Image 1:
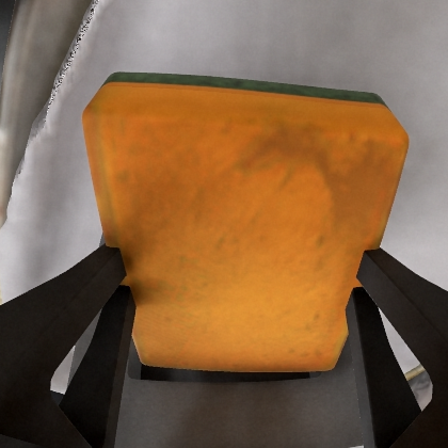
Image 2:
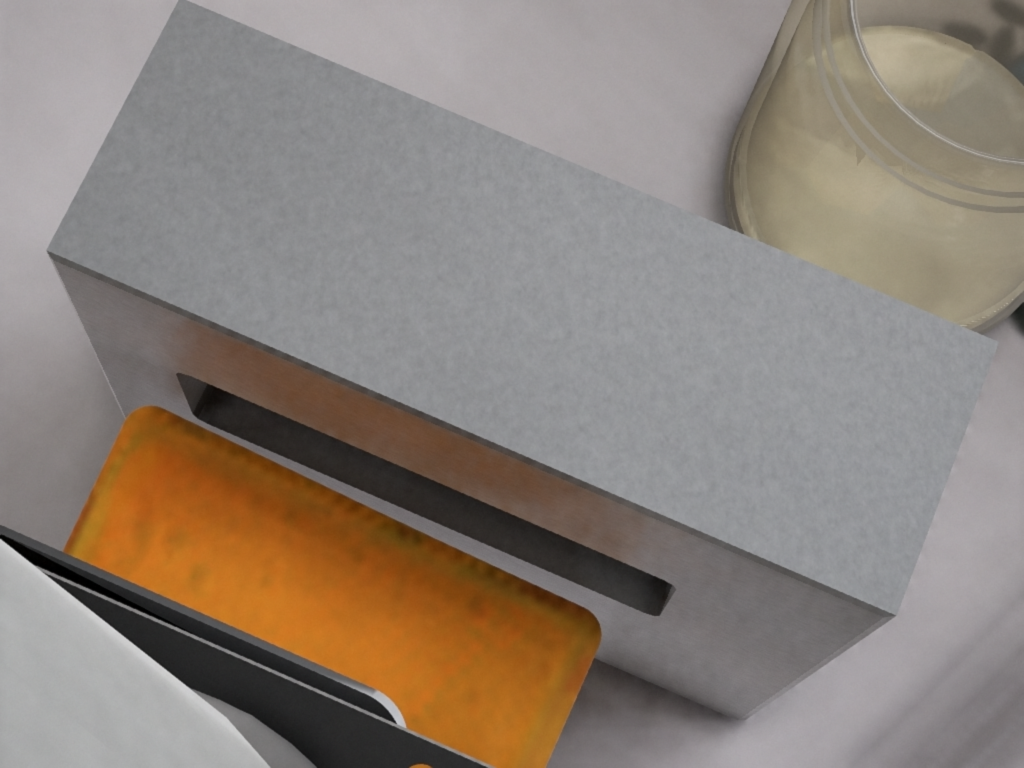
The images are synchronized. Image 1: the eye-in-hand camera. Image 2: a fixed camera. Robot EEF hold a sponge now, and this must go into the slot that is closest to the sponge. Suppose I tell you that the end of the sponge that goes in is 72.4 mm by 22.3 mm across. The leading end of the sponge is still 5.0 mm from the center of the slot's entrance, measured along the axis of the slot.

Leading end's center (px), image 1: [237, 349]
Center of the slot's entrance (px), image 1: [223, 353]
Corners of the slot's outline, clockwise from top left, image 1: [132, 322], [314, 321], [323, 377], [125, 378]
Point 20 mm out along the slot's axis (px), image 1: [223, 331]
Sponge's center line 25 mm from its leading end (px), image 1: [240, 313]
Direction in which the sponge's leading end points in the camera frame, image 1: [-0.03, 0.86, 0.51]
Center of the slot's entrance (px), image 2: [424, 497]
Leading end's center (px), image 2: [375, 513]
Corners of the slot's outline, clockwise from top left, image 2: [174, 368], [681, 587], [657, 618], [191, 416]
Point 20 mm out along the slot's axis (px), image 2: [366, 625]
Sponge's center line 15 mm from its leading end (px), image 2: [329, 609]
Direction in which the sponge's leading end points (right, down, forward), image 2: [0.42, -0.89, 0.17]
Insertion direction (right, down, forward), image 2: [0.39, -0.88, 0.28]
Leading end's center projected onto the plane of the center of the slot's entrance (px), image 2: [389, 481]
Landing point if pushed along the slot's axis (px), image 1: [237, 354]
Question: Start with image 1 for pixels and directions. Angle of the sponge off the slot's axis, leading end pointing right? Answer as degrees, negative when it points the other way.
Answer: -1
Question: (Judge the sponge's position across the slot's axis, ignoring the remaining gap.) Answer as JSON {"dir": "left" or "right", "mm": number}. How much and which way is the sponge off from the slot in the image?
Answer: {"dir": "right", "mm": 5.4}
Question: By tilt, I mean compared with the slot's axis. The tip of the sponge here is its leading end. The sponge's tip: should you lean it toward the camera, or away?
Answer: away
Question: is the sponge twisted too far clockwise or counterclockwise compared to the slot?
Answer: clockwise
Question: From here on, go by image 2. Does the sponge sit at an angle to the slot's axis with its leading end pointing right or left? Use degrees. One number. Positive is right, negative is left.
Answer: 1
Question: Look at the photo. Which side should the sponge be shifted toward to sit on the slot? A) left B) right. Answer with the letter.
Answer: B
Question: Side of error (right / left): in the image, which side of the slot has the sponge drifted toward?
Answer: Left
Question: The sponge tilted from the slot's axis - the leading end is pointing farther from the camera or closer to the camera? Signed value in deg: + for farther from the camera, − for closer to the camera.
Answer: -6
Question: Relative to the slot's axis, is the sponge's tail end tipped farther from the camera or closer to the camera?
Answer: Farther
